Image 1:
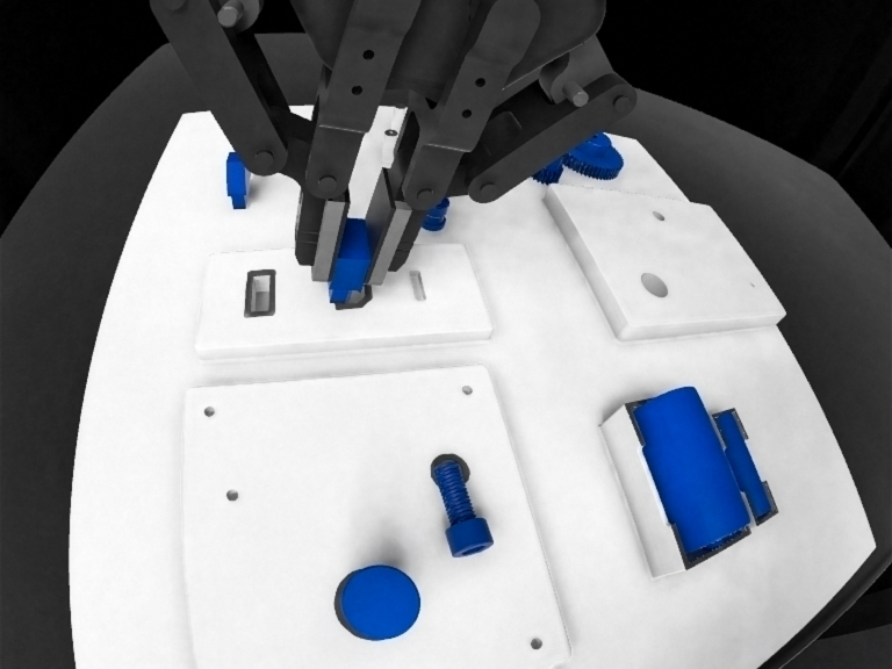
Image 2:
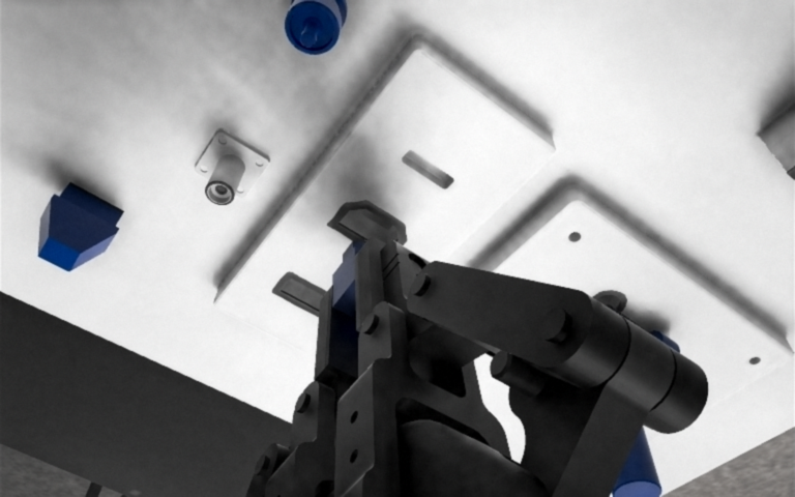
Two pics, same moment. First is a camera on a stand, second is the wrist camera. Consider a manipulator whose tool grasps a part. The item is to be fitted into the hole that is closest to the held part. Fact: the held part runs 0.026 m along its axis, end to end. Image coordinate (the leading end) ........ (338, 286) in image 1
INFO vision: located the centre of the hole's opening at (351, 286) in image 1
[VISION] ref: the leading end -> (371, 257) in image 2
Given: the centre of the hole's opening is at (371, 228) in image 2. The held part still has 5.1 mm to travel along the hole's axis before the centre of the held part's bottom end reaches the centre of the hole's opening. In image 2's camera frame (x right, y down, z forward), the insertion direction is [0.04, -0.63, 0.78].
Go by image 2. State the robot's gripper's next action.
Swing the part's back end 6 deg left and 7 deg farther from the camera, pivoting on its leading end. Move the part 0.8 mm left and 7.3 mm closer to the camera. Then push it straight in.
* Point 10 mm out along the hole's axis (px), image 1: (352, 268)
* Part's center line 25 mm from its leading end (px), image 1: (350, 240)
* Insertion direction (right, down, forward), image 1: [-0.20, 0.58, 0.79]
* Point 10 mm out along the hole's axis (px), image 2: (369, 249)
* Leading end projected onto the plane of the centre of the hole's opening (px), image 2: (372, 247)
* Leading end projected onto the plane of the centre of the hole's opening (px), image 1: (338, 295)
